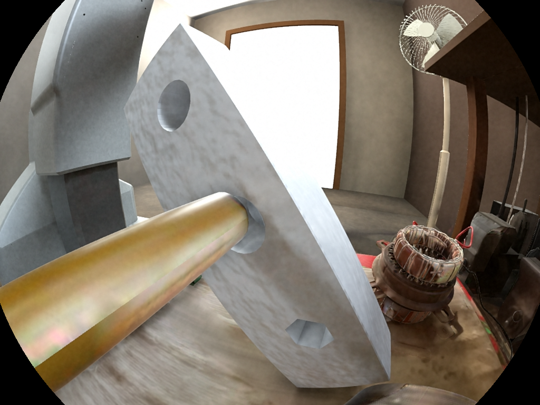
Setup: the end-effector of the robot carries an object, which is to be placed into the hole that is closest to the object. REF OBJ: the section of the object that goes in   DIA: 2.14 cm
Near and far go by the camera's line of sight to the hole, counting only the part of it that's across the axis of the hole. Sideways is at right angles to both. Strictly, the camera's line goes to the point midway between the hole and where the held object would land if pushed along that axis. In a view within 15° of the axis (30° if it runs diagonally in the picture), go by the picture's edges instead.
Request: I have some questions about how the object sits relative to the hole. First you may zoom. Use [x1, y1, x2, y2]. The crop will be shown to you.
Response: [80, 100, 360, 380]
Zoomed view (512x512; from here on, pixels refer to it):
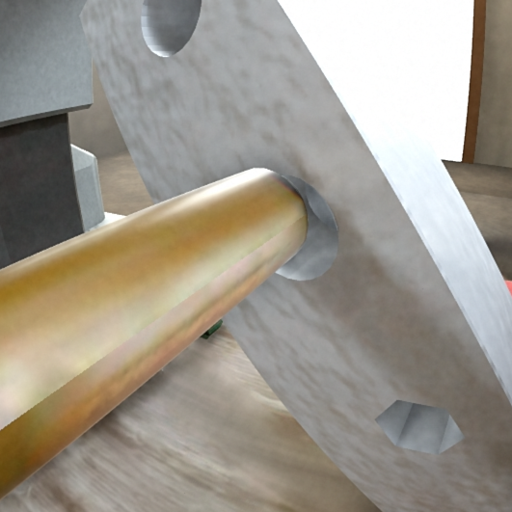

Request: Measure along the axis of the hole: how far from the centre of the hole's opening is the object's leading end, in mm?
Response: 2.3 mm

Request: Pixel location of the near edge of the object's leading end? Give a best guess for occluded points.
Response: [303, 192]

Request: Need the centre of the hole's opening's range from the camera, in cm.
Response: 8.3 cm

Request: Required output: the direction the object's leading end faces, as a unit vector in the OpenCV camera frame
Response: [0.40, -0.27, 0.88]

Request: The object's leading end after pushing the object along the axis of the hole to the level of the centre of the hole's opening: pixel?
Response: [279, 207]

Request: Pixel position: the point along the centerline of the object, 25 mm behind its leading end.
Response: [191, 258]

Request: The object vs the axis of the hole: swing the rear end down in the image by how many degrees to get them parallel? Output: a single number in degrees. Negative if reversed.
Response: 0

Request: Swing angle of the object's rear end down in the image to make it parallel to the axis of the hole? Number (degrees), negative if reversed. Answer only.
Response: 0

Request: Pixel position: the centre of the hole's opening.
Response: [286, 229]

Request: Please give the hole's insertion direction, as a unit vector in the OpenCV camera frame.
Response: [0.40, -0.26, 0.88]
